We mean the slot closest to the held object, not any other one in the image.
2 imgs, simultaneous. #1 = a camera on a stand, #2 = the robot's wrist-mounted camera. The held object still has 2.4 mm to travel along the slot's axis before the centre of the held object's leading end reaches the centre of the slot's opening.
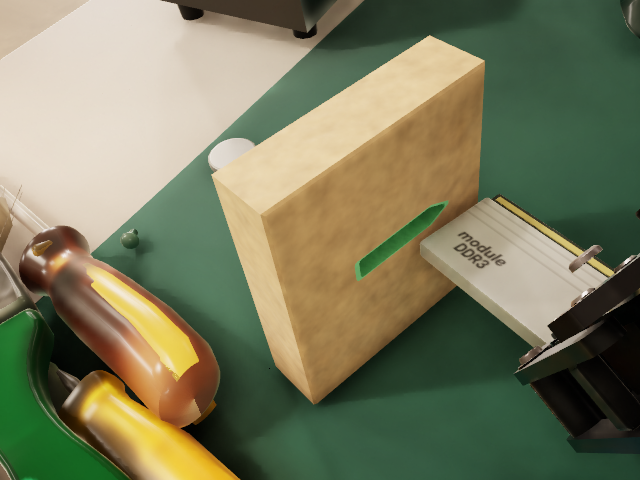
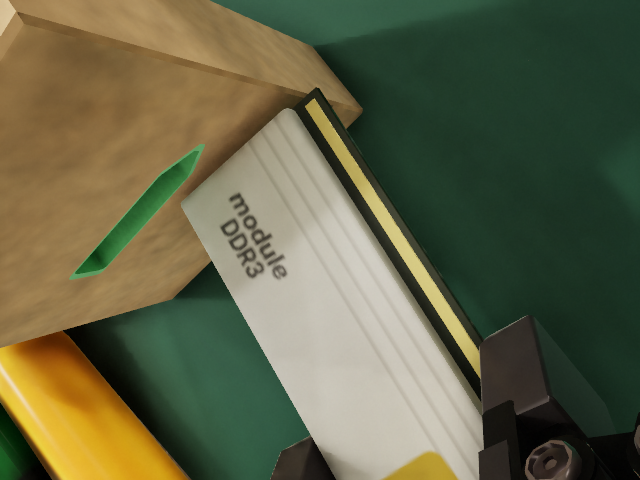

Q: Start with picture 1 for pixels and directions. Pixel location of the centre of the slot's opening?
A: [403, 236]

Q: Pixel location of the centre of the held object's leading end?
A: [460, 221]

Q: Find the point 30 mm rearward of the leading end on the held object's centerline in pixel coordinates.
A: [542, 281]

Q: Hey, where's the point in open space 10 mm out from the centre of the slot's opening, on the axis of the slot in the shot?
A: [431, 255]

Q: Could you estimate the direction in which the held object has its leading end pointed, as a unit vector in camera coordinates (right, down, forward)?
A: [-0.58, -0.53, 0.62]

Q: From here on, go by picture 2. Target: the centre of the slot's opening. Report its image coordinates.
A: [139, 215]

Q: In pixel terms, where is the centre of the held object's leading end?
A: [248, 148]

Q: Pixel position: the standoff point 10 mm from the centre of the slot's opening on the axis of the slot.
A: [171, 263]

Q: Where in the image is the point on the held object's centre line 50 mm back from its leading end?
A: [416, 424]

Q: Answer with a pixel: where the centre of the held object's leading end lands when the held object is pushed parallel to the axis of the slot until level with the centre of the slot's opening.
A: [240, 137]

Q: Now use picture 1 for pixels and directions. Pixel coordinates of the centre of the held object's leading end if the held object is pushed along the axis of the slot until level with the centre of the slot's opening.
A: [453, 216]

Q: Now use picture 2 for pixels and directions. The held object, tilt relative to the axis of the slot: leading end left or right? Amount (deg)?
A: right, 4.9°

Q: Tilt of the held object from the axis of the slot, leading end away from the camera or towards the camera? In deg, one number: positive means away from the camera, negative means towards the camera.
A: -0.9

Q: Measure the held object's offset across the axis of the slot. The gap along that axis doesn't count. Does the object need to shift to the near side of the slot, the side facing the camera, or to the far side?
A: far

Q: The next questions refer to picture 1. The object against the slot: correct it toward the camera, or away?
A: toward the camera
